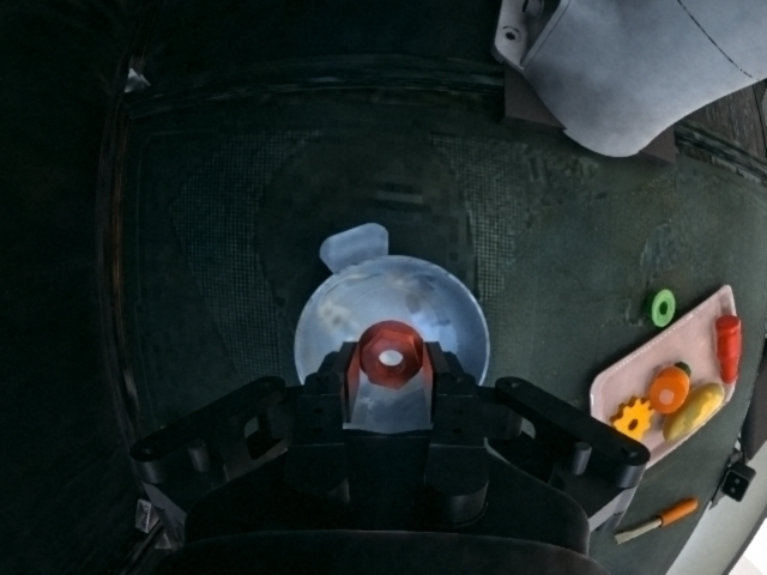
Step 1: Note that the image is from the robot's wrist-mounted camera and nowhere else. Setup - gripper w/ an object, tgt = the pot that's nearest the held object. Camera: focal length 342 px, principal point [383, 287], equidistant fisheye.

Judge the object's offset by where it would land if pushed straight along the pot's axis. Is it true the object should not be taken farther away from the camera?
No

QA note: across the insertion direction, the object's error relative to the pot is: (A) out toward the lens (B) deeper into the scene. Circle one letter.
A

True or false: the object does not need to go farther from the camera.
False
